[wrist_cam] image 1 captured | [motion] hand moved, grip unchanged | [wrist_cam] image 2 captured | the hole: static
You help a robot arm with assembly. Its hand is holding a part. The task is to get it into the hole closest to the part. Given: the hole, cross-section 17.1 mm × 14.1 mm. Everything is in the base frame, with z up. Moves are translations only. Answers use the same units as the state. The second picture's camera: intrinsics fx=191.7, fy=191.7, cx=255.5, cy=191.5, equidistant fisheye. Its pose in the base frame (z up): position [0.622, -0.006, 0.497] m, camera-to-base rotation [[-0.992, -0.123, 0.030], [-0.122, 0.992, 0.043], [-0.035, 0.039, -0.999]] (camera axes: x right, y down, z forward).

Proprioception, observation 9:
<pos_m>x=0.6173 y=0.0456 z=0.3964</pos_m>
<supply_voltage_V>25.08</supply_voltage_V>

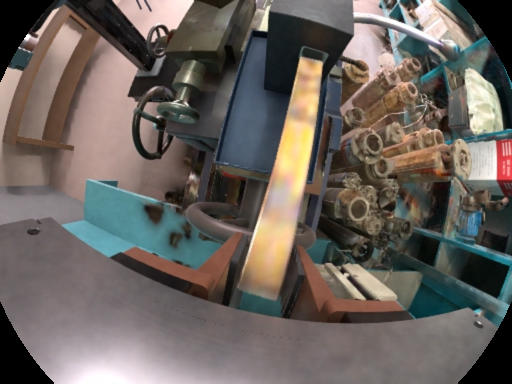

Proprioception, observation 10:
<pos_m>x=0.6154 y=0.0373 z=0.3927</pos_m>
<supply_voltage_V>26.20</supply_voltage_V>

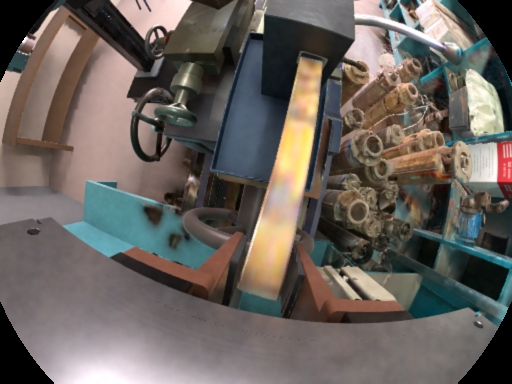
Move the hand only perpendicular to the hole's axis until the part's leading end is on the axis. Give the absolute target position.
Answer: x=0.6148 y=0.0374 z=0.3925

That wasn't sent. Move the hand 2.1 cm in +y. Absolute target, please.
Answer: x=0.6154 y=0.0583 z=0.3927
